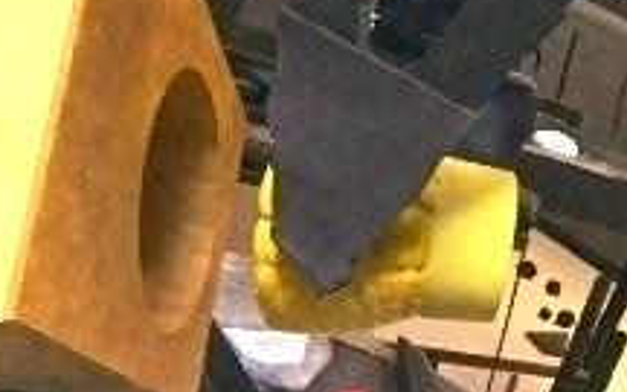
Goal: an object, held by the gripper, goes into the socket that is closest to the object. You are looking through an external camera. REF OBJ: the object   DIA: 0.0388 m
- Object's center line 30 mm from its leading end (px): (452, 241)
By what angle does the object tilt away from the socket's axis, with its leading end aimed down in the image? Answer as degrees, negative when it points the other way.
1
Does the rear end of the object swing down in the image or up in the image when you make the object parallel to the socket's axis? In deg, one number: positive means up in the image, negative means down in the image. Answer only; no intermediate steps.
-1
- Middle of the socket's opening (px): (185, 204)
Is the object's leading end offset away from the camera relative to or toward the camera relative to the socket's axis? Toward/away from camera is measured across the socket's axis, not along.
Away
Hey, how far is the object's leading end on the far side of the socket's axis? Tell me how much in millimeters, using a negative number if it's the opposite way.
10.5
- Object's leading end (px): (276, 215)
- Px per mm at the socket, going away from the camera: 1.9
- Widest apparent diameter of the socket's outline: 266 px
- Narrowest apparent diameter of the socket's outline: 79 px
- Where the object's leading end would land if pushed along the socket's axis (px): (204, 203)
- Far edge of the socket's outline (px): (218, 209)
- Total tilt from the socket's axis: 1°
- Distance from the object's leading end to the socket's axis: 10.5 mm
